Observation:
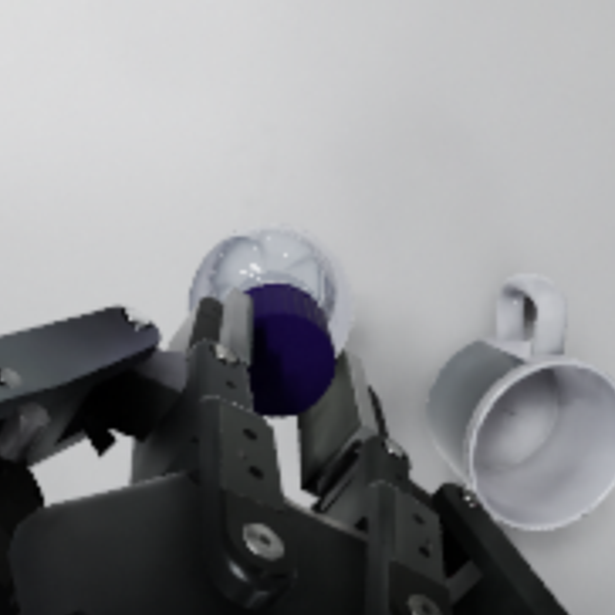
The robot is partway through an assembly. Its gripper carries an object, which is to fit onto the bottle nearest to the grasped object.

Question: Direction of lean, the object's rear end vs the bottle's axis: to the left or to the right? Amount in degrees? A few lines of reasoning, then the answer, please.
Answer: Leading end at [273, 331]
20 mm back along its center line: [276, 360]
If it were straight, that would be at [274, 342]
The difference has a component of 2.6 px to the right
At about 3.98 px/mm, that's 2.6 / 3.98 = 0.7 mm
Its rear end leans asin(0.7 / 20) = 2° that way, so its leading end points to the left
Answer: Right, 2°

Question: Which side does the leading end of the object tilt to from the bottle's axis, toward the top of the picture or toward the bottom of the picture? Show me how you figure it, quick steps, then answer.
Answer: Leading end at [273, 331]
20 mm back along its center line: [276, 360]
If it were straight, that would be at [274, 342]
The difference has a component of 18.6 px toward the bottom of the picture
At about 3.87 px/mm, that's 18.6 / 3.87 = 4.8 mm
Its rear end leans asin(4.8 / 20) = 14° that way, so its leading end points toward the top of the picture
Answer: Up

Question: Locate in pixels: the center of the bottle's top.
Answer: [272, 319]

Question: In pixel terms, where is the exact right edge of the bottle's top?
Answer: [321, 318]

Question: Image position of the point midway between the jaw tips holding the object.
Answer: [273, 355]

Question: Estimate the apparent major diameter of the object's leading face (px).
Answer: 108 px

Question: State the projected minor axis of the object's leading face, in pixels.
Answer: 98 px

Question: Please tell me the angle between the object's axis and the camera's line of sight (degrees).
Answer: 22°

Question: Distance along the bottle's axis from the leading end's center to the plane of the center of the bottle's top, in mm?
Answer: Hard to tell when looking along the axis: probably 25 to 50 mm. A look from the side would settle it.

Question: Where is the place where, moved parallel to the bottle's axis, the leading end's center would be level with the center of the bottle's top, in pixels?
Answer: [271, 317]

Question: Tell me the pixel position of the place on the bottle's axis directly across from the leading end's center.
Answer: [274, 333]
